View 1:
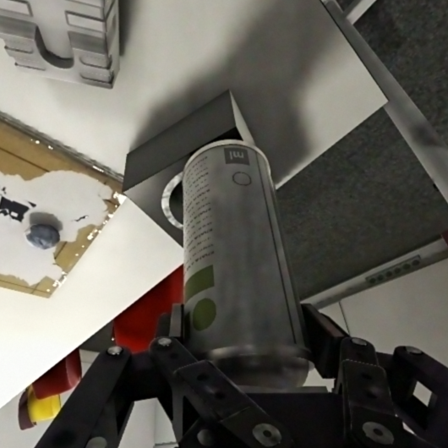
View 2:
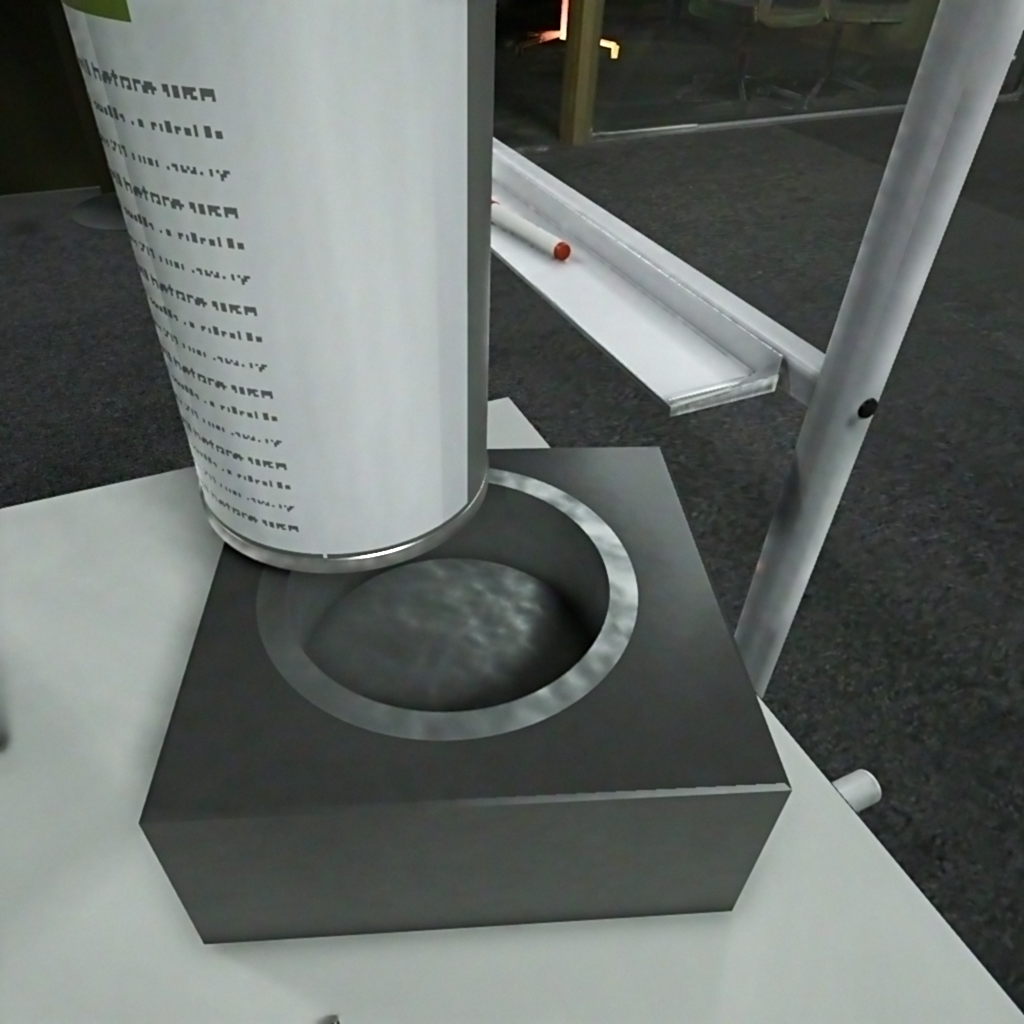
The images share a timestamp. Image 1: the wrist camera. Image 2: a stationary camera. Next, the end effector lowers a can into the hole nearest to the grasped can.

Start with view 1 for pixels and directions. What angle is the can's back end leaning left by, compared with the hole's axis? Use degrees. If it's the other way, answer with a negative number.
0.7
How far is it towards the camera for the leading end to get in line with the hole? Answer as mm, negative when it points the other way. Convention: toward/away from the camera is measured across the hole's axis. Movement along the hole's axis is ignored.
-31.4
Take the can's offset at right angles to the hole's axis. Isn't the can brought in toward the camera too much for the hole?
Yes
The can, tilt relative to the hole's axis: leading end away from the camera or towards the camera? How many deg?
0.3° towards
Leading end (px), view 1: (225, 179)
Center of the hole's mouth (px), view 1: (209, 204)
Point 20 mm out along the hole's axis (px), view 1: (210, 221)
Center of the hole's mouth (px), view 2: (450, 577)
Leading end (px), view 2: (349, 473)
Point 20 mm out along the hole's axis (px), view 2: (448, 507)
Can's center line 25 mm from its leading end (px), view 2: (337, 381)
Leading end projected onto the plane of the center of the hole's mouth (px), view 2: (353, 503)
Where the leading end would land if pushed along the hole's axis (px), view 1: (224, 171)
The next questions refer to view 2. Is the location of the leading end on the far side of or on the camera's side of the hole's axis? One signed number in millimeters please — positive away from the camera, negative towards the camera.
28.1
